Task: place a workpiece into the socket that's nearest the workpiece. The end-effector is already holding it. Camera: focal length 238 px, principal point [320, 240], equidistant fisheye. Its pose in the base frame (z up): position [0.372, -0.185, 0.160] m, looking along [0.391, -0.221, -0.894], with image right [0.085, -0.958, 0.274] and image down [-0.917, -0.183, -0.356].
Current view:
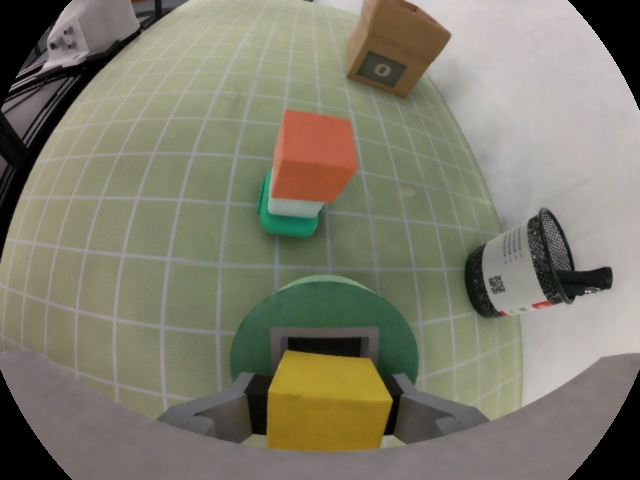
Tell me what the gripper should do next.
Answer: Turn the workpiece 6 deg anticlockwise, as seen from its rear end. Shift the workpiece 6 mm toward the viewer. Then slide it straight in.

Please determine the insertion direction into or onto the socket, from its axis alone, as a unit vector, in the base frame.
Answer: [0.31, -0.25, -0.92]

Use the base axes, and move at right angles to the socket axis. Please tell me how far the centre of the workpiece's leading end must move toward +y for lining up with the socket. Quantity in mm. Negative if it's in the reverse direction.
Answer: 1

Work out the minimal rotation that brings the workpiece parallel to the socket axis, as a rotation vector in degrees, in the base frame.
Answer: [0, 0, 0]

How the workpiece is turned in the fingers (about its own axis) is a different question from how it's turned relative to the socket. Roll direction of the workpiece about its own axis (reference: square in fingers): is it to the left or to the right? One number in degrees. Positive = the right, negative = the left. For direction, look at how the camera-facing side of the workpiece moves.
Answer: 6

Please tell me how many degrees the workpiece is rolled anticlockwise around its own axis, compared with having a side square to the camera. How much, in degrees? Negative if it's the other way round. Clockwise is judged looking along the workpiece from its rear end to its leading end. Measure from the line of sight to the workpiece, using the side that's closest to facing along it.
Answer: -6
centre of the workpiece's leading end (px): [323, 391]
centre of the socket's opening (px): [324, 377]
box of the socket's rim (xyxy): [279, 336, 369, 410]
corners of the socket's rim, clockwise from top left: [279, 336], [369, 336], [364, 410], [283, 409]
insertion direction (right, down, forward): [0.02, 0.09, 1.00]
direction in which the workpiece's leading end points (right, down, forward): [0.02, 0.10, 1.00]
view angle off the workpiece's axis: 31 deg

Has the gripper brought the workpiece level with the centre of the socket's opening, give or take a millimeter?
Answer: yes
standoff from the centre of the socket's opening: 1 mm
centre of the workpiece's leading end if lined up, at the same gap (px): [324, 378]
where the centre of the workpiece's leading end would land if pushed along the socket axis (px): [323, 390]
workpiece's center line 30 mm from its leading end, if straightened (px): [322, 438]
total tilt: 0 deg
